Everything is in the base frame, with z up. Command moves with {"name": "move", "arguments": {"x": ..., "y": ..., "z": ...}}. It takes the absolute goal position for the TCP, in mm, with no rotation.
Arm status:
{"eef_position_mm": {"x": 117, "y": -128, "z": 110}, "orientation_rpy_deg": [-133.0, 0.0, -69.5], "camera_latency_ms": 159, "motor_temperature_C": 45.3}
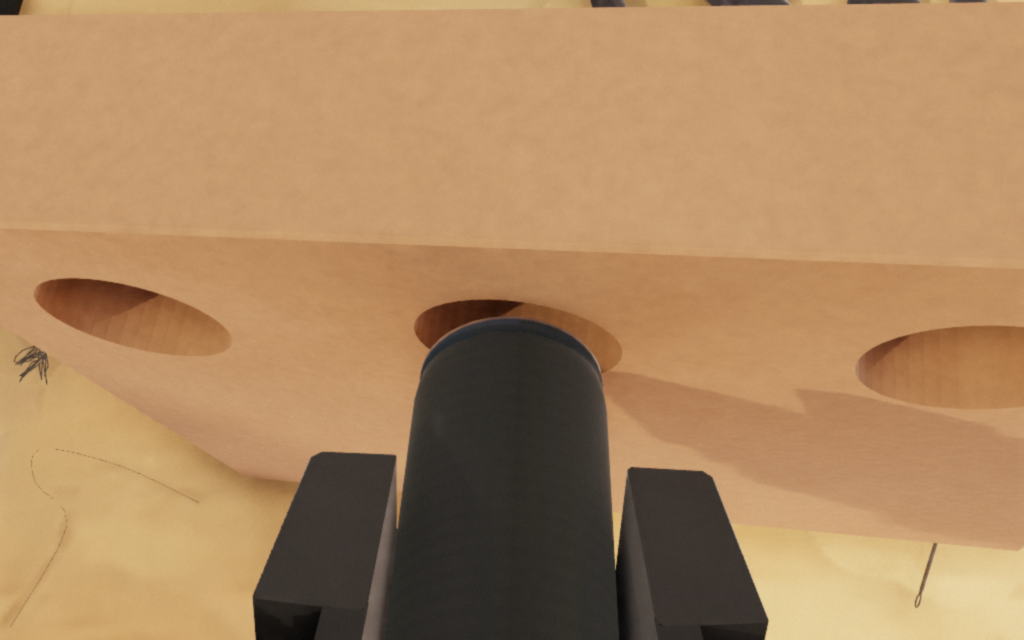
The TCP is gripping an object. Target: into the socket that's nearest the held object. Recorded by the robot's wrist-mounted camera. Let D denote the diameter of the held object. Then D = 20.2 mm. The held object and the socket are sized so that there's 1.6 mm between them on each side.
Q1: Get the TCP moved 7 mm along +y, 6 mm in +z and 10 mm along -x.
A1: {"name": "move", "arguments": {"x": 107, "y": -121, "z": 116}}
